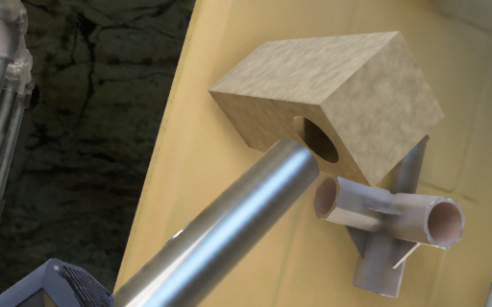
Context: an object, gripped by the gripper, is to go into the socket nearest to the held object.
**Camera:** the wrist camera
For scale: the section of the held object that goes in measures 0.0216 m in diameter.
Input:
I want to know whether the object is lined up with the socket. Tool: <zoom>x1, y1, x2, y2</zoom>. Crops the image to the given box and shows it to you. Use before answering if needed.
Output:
<zoom>120, 60, 360, 300</zoom>
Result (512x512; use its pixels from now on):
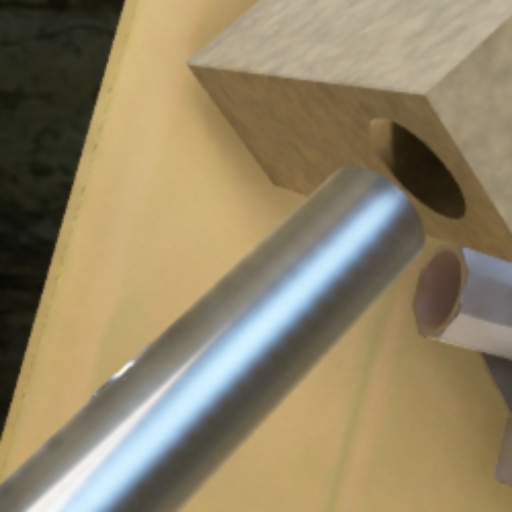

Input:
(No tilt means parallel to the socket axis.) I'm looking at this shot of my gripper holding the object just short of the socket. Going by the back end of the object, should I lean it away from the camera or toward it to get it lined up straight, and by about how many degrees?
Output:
Away from the camera, 19°

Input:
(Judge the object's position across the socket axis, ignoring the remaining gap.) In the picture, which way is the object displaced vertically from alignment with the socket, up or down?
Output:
Down

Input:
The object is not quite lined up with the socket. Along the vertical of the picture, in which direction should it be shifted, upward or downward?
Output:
Upward

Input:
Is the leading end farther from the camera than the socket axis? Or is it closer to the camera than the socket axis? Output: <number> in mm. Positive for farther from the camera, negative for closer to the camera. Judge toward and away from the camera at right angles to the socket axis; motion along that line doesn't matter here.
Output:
-2.7

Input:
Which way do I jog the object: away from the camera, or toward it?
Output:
away

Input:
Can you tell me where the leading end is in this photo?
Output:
[376, 214]

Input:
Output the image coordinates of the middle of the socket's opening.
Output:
[416, 169]

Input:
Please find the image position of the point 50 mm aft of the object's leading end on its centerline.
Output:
[194, 396]

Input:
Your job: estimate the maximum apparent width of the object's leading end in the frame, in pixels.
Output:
119 px

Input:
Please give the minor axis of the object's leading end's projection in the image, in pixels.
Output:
69 px

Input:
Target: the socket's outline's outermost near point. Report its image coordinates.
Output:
[434, 152]

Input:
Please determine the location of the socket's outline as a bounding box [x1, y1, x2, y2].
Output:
[369, 118, 466, 218]

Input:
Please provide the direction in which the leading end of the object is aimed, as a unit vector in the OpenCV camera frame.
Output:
[0.63, -0.57, 0.53]

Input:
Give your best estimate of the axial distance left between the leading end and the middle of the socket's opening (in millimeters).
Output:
12.7 mm

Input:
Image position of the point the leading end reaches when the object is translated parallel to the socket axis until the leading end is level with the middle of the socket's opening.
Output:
[424, 169]
